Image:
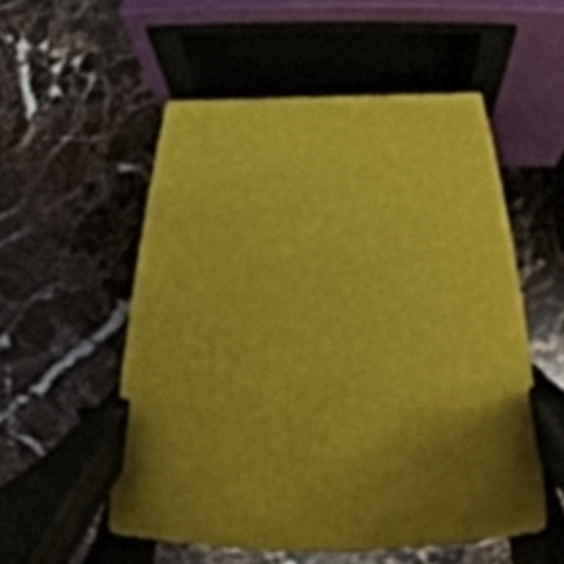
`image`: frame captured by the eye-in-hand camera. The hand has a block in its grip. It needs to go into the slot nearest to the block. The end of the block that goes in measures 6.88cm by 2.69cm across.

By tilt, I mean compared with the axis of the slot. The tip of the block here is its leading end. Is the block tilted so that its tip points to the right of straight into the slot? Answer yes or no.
no
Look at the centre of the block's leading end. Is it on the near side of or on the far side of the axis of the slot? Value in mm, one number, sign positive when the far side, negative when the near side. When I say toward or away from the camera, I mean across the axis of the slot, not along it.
4
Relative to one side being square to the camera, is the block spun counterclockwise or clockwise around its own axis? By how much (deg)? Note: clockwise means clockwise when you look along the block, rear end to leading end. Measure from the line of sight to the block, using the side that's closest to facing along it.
Counterclockwise, 1 degree
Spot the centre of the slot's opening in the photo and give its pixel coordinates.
[330, 73]
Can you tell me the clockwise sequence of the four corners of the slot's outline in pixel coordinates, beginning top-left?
[178, 34], [482, 33], [465, 110], [203, 109]
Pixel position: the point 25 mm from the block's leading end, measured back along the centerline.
[325, 229]
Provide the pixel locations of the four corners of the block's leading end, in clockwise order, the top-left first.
[165, 98], [482, 89], [461, 157], [191, 164]
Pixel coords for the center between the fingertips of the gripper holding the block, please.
[326, 384]
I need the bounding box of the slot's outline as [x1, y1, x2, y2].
[178, 33, 482, 110]
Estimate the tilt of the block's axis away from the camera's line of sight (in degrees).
54 degrees
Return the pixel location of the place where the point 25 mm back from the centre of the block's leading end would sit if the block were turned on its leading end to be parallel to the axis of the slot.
[319, 228]
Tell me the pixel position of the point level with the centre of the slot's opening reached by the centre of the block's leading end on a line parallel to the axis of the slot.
[327, 83]
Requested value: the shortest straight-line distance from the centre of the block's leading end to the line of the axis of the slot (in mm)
4 mm
